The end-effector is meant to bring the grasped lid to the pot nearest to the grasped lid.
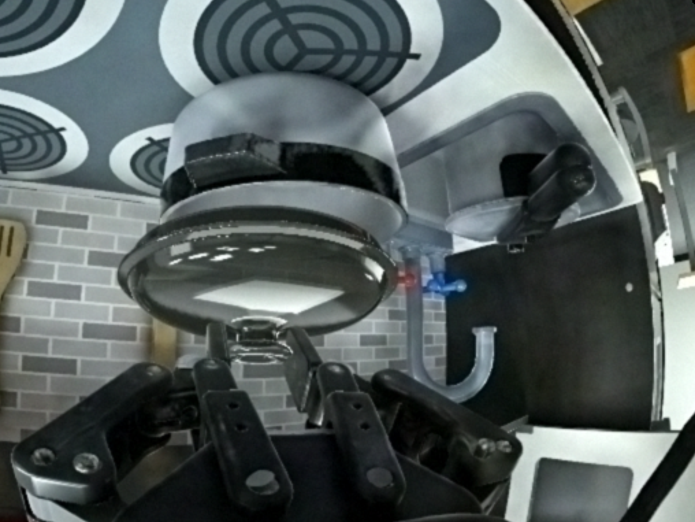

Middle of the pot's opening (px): (283, 232)
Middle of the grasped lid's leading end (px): (257, 272)
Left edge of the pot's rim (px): (168, 234)
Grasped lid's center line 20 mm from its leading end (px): (257, 315)
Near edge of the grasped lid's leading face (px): (251, 203)
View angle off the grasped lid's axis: 67.0°
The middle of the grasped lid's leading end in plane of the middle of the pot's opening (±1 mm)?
No
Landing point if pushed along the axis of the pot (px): (257, 222)
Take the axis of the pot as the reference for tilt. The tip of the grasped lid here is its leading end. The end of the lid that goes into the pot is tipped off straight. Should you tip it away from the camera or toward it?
toward
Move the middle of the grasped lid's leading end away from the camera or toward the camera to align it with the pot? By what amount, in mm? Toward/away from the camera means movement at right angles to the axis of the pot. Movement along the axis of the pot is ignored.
Can't tell exactly from this view: probably between 13.0 mm away and 23.0 mm away. A closer look or another angle would help.
